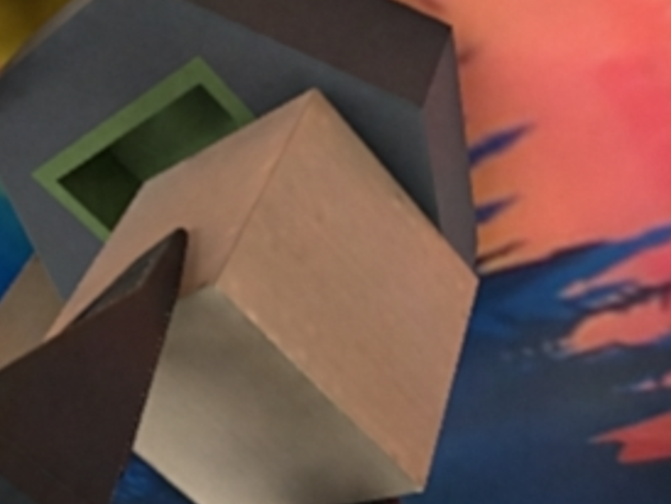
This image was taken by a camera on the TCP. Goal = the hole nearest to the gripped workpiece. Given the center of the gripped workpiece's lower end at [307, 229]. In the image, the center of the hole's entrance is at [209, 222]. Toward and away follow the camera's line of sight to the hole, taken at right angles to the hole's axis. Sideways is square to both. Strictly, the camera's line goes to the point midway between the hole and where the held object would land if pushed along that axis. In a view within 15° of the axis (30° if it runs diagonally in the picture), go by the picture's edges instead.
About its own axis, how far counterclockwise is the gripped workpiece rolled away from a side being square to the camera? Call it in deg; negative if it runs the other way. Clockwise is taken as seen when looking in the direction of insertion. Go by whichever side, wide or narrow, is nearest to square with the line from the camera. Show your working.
Across its leading end, its midline runs from [223, 138] to [383, 311]
Square to the camera, that would run from [191, 176] to [424, 281]
So it's rolled about 32° clockwise
Final answer: -32
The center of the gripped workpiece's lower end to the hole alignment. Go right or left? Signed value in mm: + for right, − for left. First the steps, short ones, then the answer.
Leading end at [307, 229], hole at [209, 222]
Gap along the axis ≈ 2.3 mm
Pushed straight in, it lands at [310, 222]
Its miss has a component of 90.6 px right
Scale that way ≈ 4.12 px/mm
Offset = 90.6 / 4.12 = 22.0 mm
Final answer: -22.0
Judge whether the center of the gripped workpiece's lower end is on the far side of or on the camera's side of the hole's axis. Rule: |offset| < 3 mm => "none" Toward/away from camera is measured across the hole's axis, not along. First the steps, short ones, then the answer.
Leading end at [307, 229], hole at [209, 222]
Gap along the axis ≈ 2.3 mm
Pushed straight in, it lands at [310, 222]
Its miss has a component of 44.4 px towards the camera
Scale that way ≈ 2.81 px/mm
Offset = 44.4 / 2.81 = 15.8 mm
Final answer: camera's side
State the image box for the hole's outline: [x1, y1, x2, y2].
[54, 81, 373, 332]
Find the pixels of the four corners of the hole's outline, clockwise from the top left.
[54, 180], [200, 81], [373, 266], [216, 332]
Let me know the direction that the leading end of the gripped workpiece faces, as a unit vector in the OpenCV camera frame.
[0.31, -0.68, 0.67]
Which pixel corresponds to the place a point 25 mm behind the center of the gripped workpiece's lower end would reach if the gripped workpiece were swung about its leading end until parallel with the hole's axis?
[274, 304]
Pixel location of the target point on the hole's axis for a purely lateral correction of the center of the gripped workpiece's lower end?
[206, 228]
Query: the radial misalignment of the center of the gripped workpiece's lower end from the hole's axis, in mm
27.1
